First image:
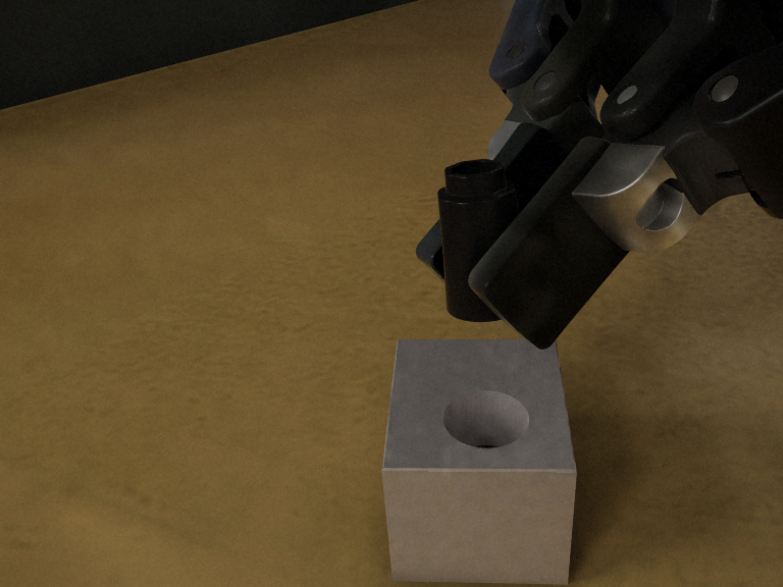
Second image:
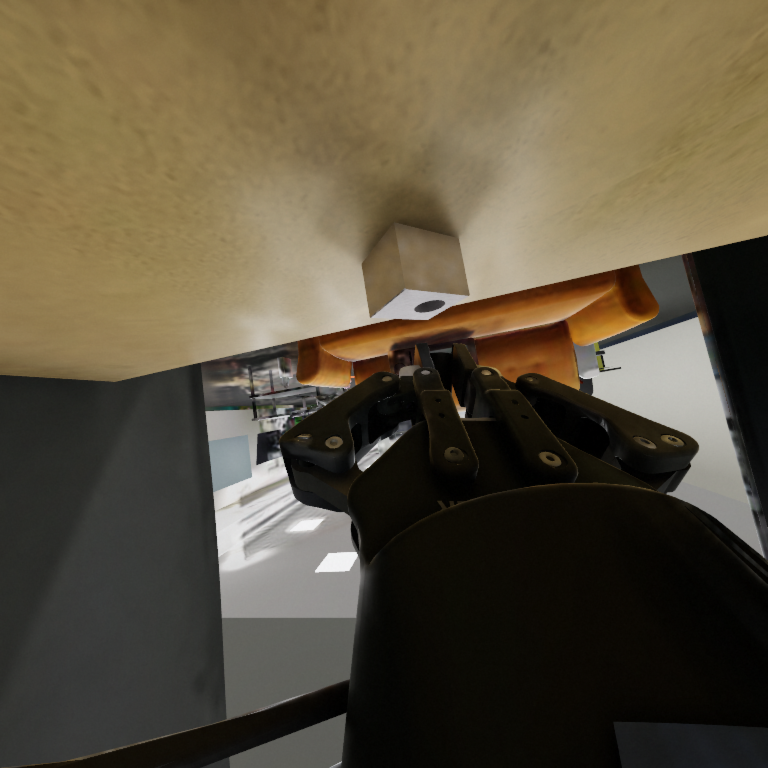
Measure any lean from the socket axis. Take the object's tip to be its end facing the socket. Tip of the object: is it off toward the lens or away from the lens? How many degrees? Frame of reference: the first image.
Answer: Toward the lens, 9°
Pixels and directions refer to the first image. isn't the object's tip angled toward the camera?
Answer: yes
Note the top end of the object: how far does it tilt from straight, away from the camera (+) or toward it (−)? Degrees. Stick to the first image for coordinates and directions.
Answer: 9°
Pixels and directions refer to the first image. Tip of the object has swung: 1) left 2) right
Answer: 2
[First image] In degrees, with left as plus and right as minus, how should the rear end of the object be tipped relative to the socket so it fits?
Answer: -5°
